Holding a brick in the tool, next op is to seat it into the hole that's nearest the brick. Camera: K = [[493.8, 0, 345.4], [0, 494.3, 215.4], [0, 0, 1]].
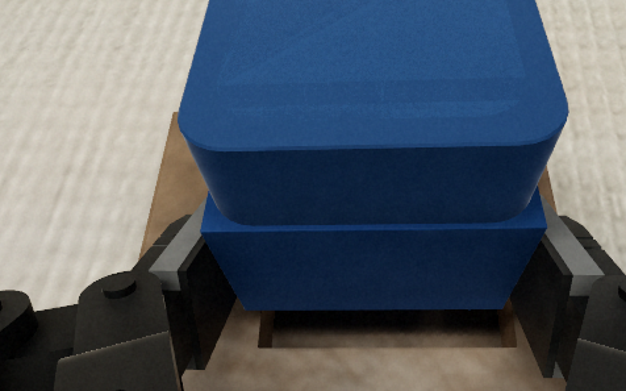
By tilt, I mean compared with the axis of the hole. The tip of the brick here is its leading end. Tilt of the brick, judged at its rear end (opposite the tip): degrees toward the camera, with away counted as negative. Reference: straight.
-4.3°

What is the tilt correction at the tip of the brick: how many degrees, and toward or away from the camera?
4.3° away from the camera

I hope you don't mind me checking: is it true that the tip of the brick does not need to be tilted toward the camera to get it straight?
Yes

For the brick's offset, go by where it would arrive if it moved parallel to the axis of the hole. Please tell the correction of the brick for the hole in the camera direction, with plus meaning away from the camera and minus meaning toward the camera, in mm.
-7.2 mm

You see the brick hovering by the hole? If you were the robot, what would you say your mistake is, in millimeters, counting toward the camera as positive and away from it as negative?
-7.2 mm

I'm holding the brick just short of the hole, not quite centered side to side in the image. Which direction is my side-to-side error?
Leftward.

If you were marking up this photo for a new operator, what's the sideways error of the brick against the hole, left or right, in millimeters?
Left, 3.1 mm

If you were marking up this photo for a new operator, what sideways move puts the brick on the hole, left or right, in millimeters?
Right, 3.1 mm
